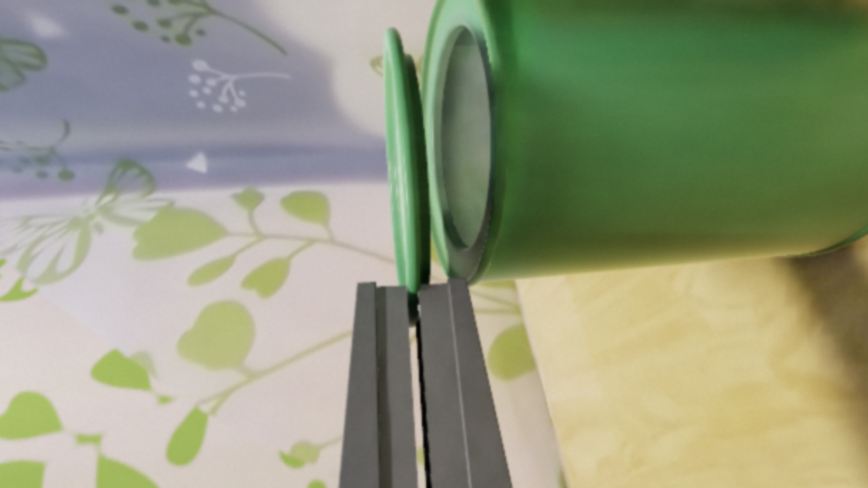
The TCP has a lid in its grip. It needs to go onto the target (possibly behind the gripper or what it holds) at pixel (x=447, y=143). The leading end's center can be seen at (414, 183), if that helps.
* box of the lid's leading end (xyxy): [403, 53, 430, 303]
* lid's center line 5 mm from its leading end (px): (398, 184)
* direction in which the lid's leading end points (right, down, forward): [0.99, -0.08, 0.08]
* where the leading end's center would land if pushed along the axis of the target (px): (464, 181)
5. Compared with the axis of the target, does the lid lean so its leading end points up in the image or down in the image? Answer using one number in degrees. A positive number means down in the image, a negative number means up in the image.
-1
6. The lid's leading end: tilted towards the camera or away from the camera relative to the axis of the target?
towards
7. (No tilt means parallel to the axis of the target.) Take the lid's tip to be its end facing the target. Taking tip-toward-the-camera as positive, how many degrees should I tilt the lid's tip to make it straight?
-5 degrees
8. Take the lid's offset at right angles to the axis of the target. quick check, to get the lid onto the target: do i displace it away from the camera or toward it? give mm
away from the camera, 21.3 mm
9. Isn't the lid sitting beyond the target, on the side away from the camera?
No
